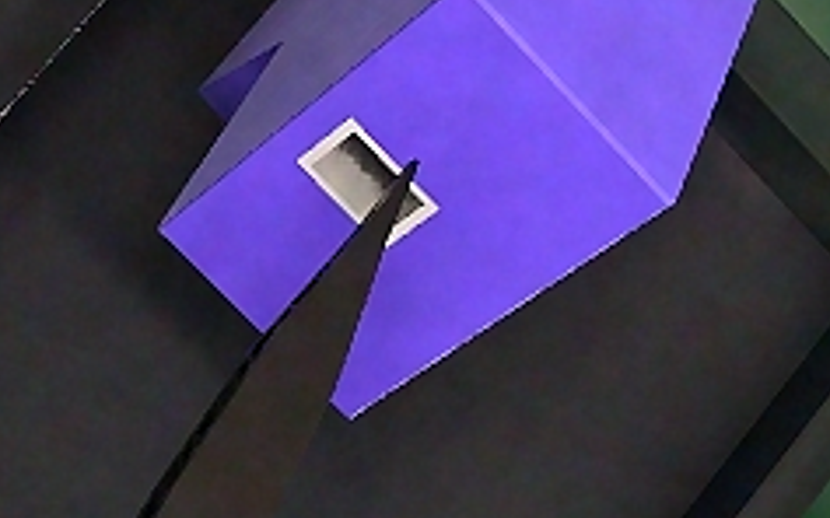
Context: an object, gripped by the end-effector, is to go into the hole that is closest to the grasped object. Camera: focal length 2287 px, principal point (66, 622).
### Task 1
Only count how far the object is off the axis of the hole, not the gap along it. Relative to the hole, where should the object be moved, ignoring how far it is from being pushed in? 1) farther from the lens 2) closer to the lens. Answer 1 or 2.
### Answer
1
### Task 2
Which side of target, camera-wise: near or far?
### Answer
Near.
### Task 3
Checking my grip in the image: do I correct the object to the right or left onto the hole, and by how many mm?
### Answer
Left, 3.0 mm
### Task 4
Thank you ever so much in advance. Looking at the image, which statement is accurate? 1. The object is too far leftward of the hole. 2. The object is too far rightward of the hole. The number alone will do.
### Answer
2
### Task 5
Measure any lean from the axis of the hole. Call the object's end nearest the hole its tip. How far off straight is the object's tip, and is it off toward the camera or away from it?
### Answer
5°, toward the camera
